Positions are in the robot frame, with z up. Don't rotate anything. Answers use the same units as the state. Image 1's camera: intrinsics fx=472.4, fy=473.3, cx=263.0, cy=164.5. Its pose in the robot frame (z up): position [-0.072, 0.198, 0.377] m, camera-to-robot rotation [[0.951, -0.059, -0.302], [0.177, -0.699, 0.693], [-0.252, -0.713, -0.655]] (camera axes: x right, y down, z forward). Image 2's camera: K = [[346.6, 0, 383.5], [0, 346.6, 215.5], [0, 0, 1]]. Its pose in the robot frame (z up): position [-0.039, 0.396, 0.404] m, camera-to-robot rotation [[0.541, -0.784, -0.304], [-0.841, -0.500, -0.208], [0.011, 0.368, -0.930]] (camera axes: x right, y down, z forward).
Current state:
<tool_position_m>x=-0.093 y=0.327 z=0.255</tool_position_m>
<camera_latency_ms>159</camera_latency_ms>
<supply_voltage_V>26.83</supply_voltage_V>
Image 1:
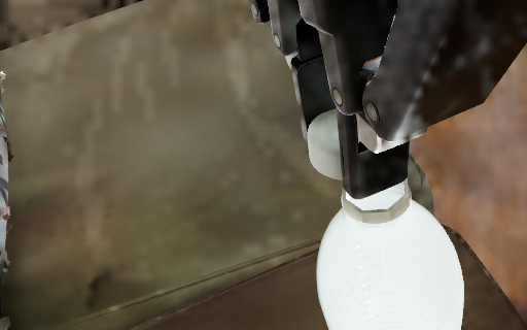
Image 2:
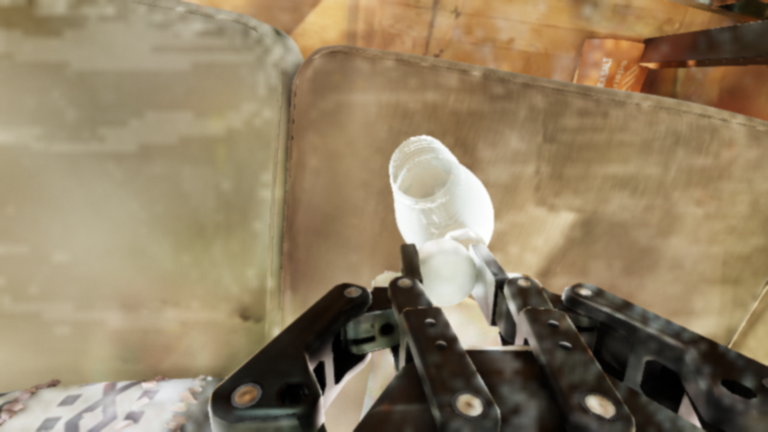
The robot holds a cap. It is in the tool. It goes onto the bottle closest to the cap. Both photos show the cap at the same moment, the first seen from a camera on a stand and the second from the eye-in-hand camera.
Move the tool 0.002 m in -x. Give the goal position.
x=-0.095 y=0.327 z=0.255
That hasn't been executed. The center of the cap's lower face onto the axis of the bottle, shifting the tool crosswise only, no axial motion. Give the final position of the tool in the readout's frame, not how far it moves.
x=-0.085 y=0.317 z=0.255
